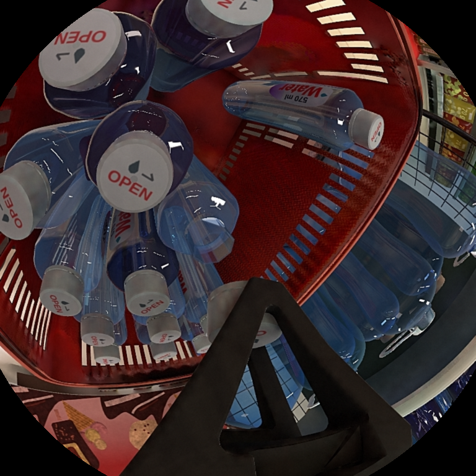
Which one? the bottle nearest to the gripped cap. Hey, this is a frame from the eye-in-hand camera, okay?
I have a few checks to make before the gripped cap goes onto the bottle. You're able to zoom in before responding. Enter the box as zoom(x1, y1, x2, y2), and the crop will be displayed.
zoom(170, 230, 310, 370)
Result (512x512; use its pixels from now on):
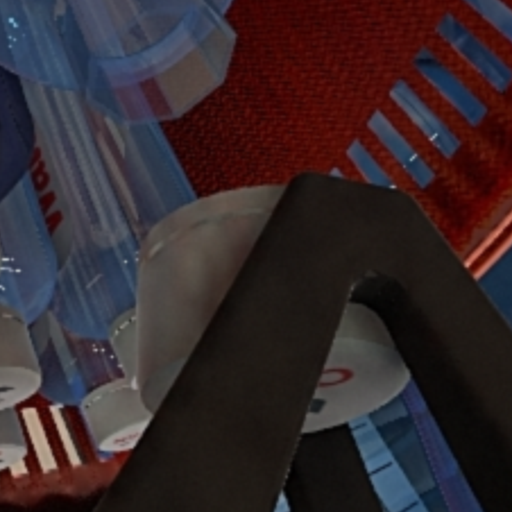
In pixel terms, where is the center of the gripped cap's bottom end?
x=263, y=260
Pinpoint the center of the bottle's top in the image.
x=161, y=68
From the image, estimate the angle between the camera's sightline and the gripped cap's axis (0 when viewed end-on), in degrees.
57.3°
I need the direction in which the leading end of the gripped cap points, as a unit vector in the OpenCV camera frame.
[-0.07, -0.61, 0.79]
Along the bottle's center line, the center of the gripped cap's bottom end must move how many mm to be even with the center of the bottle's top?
37.4 mm
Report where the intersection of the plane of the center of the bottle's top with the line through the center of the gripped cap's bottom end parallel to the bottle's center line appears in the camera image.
x=158, y=72
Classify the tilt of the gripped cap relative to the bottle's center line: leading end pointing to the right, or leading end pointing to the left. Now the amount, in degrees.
right, 19.8°
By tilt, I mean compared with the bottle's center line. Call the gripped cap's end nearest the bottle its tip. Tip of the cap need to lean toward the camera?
Yes
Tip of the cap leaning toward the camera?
No
